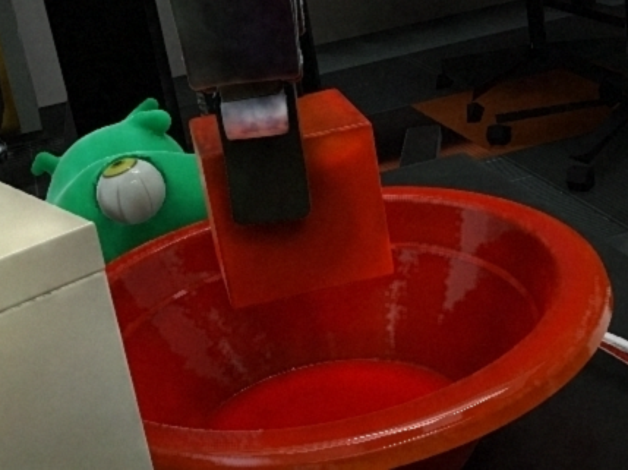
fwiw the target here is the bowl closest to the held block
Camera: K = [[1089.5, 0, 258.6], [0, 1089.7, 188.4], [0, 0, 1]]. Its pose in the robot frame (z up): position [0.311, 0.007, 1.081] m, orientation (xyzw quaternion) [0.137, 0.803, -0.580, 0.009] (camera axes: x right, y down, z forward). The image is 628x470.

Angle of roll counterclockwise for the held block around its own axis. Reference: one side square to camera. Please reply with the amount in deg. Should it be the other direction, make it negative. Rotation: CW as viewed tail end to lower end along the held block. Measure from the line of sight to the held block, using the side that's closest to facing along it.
6
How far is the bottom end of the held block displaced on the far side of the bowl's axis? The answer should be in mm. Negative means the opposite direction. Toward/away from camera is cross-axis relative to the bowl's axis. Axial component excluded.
2.1
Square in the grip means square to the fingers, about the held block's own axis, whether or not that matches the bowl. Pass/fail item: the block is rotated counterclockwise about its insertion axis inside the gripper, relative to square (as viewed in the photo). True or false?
True
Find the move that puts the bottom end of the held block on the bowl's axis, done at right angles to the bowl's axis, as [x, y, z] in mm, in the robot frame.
[0.5, 2.0, 0.0]
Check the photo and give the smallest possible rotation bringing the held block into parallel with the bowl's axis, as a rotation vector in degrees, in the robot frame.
[-1, 0, 0]
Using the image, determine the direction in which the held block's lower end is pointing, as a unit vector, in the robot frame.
[0.00, 0.02, -1.00]
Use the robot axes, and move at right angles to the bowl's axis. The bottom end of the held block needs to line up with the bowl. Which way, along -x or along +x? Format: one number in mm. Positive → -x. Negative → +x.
-0.5
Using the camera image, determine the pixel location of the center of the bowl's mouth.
(305, 292)
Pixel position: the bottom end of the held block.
(300, 264)
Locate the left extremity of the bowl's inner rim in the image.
(66, 334)
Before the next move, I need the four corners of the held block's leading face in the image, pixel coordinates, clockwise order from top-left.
(216, 255), (359, 223), (395, 275), (232, 312)
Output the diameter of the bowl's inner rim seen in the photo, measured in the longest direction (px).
492 px
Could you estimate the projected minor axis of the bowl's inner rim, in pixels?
214 px
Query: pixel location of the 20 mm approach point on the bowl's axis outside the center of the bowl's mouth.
(294, 232)
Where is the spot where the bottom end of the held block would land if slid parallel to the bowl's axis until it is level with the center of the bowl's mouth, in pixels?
(305, 289)
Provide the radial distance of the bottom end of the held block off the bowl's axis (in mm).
2.1 mm
